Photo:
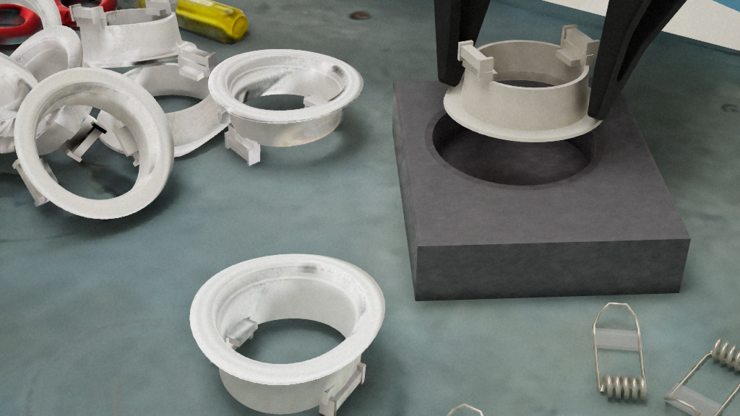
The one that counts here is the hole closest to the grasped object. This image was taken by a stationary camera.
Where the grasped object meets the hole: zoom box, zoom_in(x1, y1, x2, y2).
zoom_in(370, 0, 710, 340)
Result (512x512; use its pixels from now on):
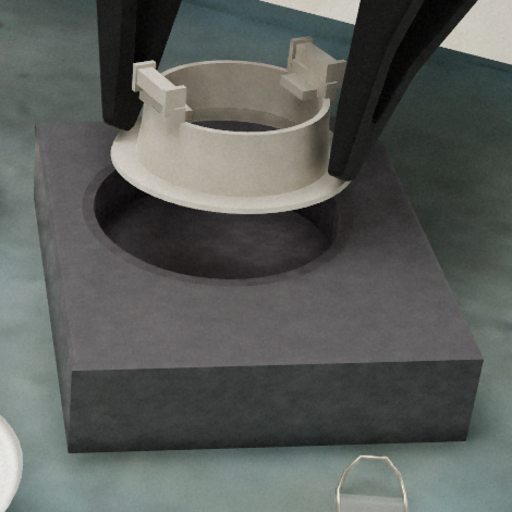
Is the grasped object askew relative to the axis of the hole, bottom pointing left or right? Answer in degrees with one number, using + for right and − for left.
1
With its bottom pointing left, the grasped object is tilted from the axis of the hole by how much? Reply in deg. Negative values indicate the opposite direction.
-1
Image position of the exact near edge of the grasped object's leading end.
[226, 216]
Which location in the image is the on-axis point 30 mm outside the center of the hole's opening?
[226, 108]
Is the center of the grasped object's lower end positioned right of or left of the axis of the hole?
Right
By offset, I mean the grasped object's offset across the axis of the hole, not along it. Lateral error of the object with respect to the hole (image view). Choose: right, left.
Right
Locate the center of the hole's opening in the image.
[216, 209]
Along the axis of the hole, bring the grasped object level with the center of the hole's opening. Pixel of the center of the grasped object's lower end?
[226, 209]
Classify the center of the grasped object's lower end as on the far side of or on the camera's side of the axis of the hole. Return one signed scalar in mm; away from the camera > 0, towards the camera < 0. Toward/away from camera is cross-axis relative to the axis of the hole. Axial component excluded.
0.6
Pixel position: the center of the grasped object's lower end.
[231, 160]
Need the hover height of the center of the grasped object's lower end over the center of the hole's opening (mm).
14.6
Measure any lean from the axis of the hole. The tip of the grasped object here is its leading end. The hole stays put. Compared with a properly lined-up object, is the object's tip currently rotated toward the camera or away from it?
The tip is rotated 5° toward the camera.
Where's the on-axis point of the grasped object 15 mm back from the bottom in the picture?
[236, 106]
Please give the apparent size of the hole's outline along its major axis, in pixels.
248
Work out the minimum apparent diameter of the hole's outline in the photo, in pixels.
131
